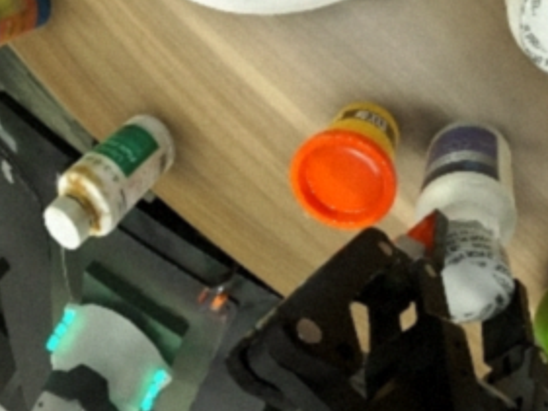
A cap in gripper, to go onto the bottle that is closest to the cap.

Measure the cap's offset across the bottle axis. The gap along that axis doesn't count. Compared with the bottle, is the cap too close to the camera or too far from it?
Too far
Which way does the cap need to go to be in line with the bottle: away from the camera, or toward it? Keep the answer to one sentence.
It needs to go toward the camera.
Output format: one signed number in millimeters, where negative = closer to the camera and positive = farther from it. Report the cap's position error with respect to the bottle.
5.0
